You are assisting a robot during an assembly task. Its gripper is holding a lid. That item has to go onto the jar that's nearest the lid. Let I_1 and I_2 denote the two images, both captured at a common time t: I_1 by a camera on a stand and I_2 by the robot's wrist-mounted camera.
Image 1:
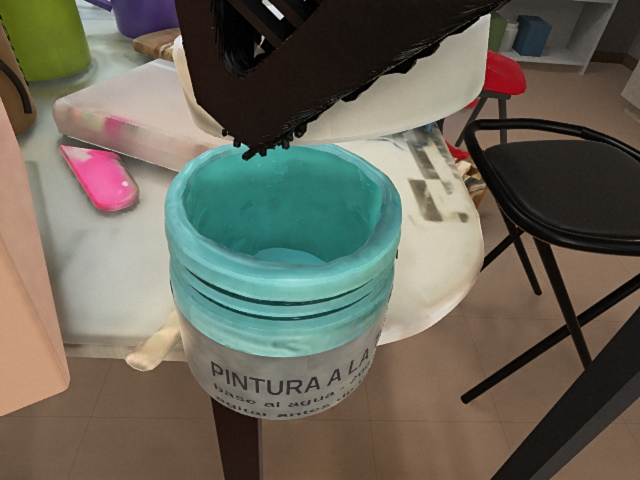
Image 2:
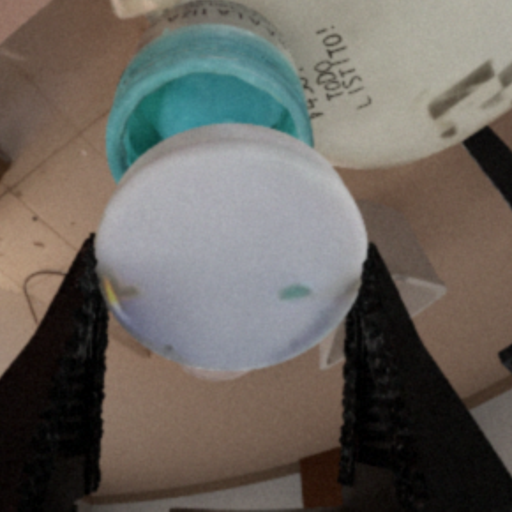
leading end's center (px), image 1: (333, 89)
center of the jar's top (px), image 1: (287, 190)
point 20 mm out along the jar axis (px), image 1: (289, 126)
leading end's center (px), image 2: (230, 243)
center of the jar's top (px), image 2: (209, 160)
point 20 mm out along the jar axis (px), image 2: (207, 198)
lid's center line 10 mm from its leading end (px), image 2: (230, 262)
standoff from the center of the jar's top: 30 mm
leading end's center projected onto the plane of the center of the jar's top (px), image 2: (229, 180)
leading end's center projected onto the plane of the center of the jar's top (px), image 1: (322, 191)
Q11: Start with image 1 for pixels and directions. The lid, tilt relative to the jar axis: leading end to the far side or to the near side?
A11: near side
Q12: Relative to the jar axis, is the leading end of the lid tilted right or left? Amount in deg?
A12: 11° right
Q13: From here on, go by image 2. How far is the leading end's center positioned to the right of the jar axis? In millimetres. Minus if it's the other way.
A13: +6
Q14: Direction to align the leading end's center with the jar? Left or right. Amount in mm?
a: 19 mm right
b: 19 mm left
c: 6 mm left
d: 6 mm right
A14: c
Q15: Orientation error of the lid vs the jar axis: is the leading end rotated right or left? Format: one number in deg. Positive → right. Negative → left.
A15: 0
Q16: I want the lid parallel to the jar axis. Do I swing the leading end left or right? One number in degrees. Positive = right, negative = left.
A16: 0
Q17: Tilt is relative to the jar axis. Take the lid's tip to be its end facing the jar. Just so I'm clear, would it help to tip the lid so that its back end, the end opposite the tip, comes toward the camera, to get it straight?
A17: No
